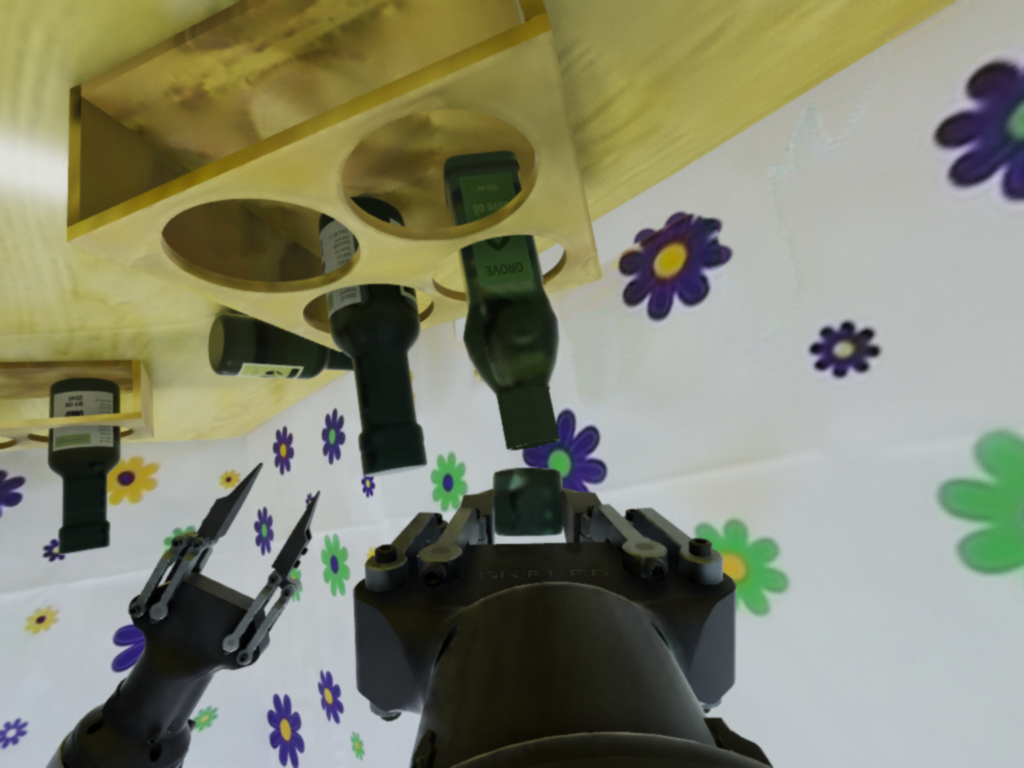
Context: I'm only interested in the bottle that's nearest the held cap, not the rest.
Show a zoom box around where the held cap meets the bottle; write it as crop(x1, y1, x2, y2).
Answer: crop(450, 430, 600, 580)
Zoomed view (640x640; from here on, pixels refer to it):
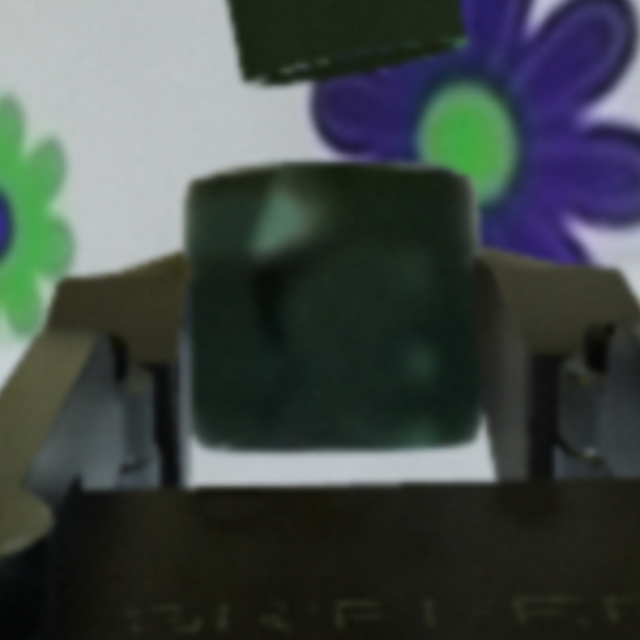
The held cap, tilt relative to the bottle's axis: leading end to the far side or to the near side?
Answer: Far side
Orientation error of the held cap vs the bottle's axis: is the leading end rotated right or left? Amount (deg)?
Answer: Right, 10°
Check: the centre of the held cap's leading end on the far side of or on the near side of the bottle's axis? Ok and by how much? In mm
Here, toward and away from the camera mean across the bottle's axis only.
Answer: Unclear from this view: somewhere between 2.0 mm to the near side and 20.0 mm to the far side. A closer look or another angle would help.
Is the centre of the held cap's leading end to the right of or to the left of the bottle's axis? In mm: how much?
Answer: Left, 5.4 mm
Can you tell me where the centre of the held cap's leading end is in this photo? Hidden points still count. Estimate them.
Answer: [329, 172]
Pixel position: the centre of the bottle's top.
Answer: [358, 64]
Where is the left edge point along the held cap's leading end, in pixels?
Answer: [187, 175]
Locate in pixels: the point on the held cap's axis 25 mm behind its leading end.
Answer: [335, 411]
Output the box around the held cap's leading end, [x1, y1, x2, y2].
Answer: [187, 158, 472, 184]
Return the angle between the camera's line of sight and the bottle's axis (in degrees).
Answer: 85°
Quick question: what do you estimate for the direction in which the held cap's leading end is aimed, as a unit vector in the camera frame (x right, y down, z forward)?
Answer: [-0.02, -0.96, 0.27]
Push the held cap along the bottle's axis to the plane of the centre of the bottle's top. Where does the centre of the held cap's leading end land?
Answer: [310, 74]
